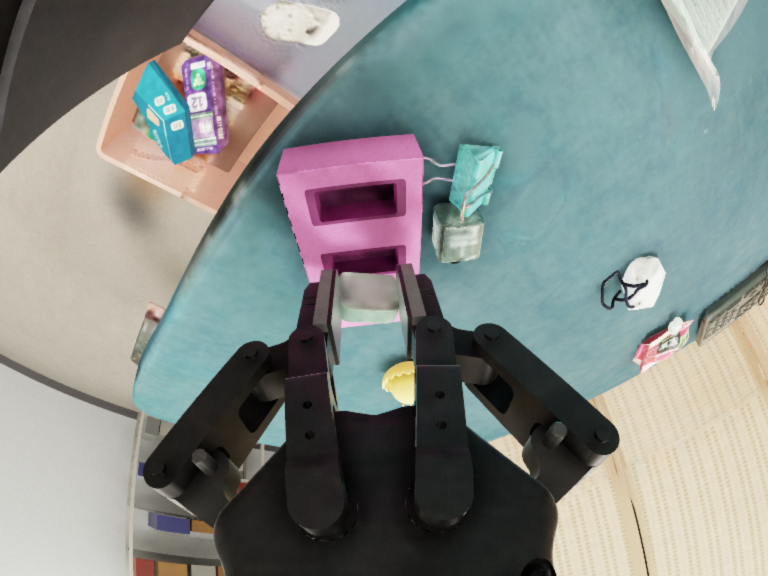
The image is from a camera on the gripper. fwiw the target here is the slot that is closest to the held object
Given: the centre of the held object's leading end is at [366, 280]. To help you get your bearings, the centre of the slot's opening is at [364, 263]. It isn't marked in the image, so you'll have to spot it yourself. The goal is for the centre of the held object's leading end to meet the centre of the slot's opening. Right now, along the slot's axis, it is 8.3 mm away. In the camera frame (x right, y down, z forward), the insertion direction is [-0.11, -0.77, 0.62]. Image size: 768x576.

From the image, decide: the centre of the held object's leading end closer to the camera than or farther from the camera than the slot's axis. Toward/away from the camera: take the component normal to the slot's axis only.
farther

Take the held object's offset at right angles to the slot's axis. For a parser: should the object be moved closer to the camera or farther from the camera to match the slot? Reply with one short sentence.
It should be moved closer to the camera.

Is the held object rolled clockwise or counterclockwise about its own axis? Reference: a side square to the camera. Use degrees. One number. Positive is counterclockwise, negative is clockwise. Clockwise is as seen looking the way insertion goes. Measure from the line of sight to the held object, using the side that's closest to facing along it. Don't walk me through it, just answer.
-12

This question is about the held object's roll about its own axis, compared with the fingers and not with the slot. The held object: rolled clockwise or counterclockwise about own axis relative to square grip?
clockwise

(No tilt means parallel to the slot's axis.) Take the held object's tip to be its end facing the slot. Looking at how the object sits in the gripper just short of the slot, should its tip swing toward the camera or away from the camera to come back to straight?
Its tip should swing 2° toward the camera.

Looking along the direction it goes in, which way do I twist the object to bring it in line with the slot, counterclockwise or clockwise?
Twist it 14° counterclockwise.

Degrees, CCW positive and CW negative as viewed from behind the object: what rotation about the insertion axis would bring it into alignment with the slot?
14°

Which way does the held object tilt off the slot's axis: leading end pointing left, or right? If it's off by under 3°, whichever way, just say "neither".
neither
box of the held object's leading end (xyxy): [338, 271, 395, 288]
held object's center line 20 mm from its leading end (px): [369, 314]
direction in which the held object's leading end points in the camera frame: [-0.10, -0.75, 0.66]
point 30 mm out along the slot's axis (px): [369, 314]
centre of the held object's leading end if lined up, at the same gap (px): [365, 276]
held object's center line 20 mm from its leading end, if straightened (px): [369, 315]
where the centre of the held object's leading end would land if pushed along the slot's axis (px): [365, 267]
